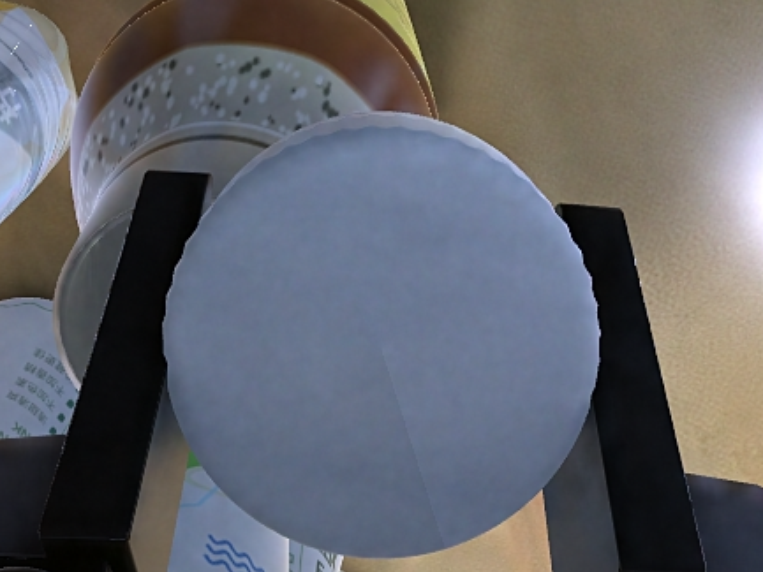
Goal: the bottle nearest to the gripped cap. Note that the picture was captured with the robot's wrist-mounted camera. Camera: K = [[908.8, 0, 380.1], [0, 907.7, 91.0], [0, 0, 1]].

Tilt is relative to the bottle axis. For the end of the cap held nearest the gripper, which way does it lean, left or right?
left
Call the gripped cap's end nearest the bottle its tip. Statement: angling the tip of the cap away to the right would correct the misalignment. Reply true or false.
false
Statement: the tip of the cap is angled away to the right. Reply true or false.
true
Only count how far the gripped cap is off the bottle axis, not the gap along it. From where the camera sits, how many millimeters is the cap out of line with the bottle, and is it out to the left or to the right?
18.6 mm, to the right
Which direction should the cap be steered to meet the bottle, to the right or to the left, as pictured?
It should be steered to the left.
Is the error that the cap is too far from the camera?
No
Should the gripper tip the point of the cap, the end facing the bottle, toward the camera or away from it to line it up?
Toward the camera
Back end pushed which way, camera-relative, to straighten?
Away from the camera.
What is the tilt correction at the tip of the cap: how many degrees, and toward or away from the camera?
11.4° toward the camera
